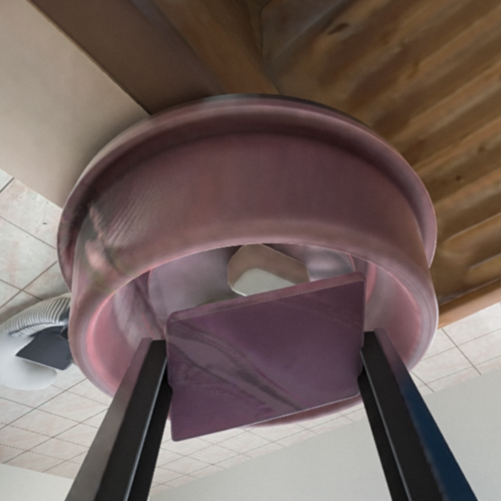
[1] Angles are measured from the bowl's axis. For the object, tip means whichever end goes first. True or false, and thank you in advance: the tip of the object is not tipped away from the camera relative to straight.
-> False
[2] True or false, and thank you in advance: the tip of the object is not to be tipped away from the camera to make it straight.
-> True
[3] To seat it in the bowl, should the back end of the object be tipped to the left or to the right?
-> right
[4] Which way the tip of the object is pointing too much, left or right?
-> It points too much to the right.
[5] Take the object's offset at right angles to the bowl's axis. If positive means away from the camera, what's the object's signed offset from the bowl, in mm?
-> -20.3 mm
